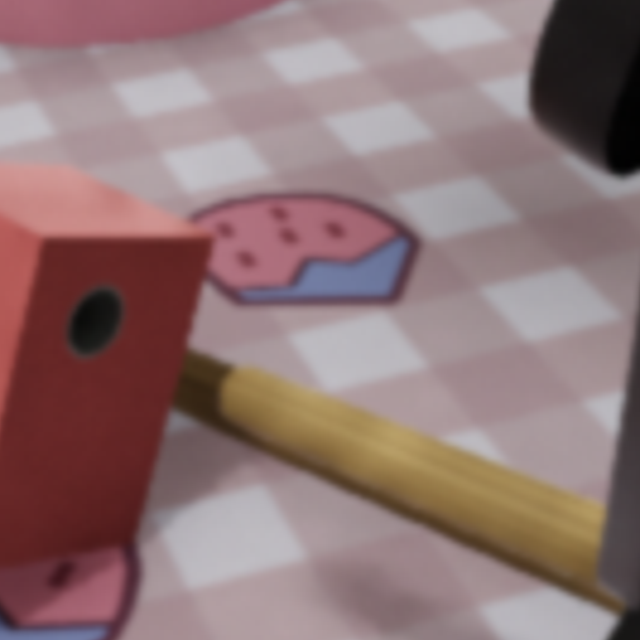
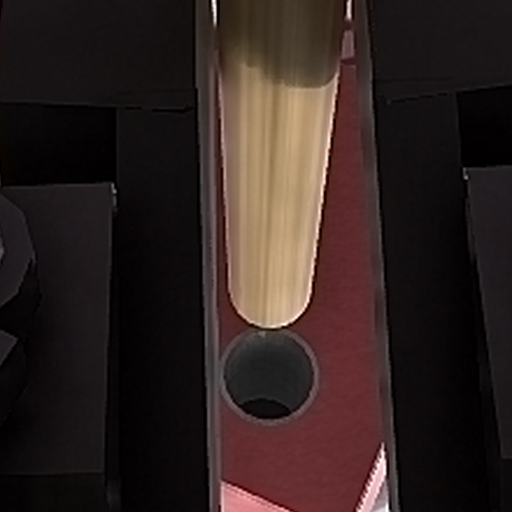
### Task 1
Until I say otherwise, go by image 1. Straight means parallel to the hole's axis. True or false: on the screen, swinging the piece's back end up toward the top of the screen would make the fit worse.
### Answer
True
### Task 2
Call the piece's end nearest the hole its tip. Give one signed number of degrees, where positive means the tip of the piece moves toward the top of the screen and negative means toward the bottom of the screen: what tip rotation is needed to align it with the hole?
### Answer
4
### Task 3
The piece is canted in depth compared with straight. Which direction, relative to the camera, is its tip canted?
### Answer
Away from the camera
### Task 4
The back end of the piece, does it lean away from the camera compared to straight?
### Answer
No
